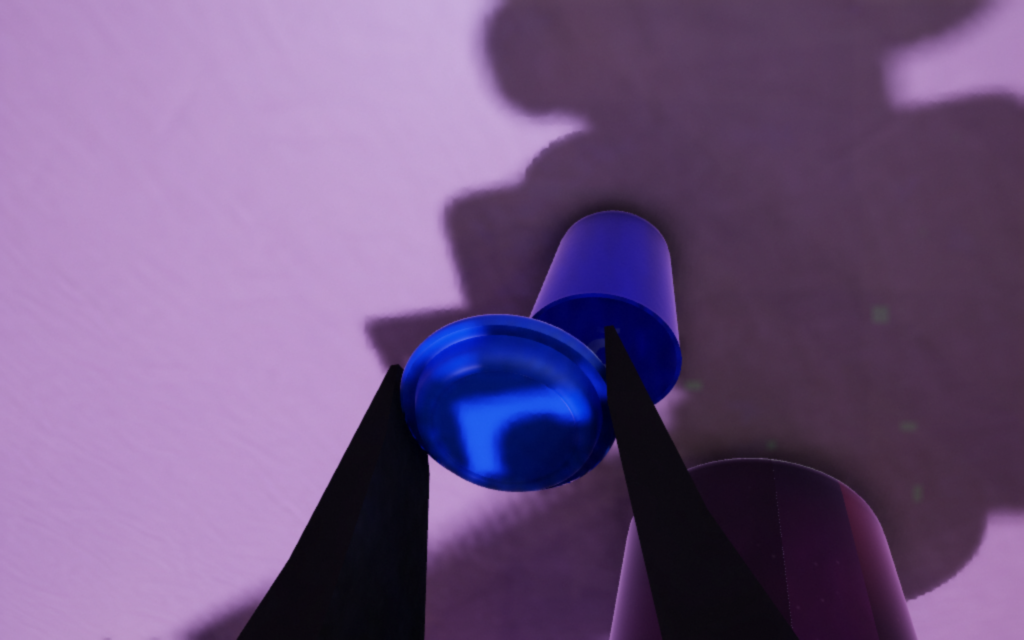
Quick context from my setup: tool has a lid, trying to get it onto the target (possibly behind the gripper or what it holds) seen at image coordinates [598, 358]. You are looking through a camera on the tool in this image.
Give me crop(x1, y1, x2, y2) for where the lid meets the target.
crop(330, 130, 790, 590)
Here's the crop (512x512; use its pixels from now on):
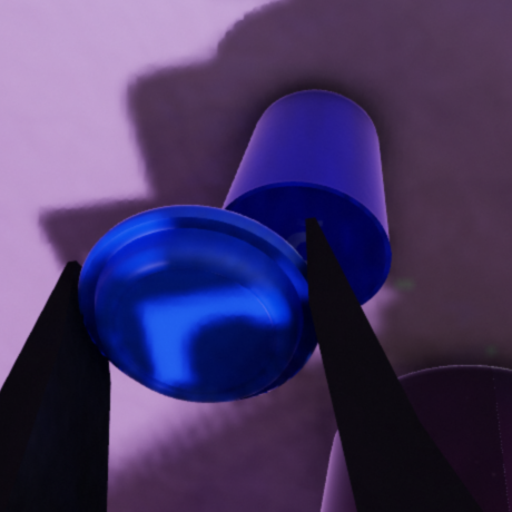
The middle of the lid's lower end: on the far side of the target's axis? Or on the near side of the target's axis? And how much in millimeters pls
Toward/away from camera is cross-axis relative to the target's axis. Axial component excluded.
Near side, 1 mm
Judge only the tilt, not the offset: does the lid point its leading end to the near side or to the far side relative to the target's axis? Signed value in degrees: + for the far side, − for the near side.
4.7
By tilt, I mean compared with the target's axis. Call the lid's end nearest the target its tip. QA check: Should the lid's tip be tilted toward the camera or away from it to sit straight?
The tip should be tilted 4.7° toward the camera.
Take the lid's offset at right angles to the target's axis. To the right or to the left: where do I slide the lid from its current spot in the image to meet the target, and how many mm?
To the right, 14 mm
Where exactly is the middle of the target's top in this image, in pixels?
(299, 254)
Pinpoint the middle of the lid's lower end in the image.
(200, 303)
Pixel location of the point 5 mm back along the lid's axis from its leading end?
(195, 324)
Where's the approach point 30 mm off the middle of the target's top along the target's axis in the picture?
(279, 388)
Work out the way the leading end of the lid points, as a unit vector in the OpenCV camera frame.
[0.15, -0.55, 0.82]
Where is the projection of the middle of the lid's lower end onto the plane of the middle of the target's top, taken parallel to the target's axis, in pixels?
(218, 233)
